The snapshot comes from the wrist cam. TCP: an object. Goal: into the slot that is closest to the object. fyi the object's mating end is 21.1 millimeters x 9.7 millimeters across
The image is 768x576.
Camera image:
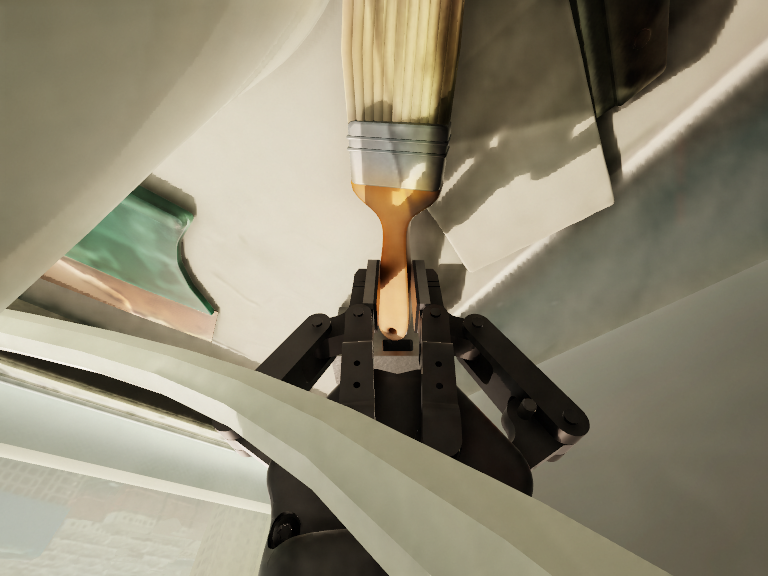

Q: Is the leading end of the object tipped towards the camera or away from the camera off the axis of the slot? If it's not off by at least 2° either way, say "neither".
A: away
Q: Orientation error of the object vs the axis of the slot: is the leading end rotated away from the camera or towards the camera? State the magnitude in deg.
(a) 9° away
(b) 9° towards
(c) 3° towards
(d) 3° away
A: d
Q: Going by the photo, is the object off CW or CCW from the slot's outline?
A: It's off 15° CW.
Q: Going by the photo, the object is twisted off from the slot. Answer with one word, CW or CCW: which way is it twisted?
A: CW
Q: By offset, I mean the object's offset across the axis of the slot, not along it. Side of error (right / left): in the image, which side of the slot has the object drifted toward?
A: Left
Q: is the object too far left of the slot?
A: yes
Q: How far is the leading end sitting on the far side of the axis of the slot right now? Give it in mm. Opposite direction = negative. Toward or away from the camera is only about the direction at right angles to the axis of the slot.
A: 7
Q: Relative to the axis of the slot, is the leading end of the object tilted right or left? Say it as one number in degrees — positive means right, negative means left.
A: 0
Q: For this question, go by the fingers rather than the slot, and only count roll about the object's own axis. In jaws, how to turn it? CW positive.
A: -14°
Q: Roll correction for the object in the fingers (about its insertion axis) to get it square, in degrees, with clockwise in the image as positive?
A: -14°
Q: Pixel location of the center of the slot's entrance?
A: (397, 345)
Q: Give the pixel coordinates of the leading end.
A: (394, 336)
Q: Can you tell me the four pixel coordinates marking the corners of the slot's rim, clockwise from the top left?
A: (382, 339), (412, 339), (413, 351), (381, 351)
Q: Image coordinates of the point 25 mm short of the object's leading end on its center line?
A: (394, 313)
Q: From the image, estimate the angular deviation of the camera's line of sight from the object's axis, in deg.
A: 37
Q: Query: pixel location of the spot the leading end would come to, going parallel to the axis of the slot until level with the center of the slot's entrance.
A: (394, 337)
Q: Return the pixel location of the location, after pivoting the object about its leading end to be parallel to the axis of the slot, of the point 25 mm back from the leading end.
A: (394, 311)
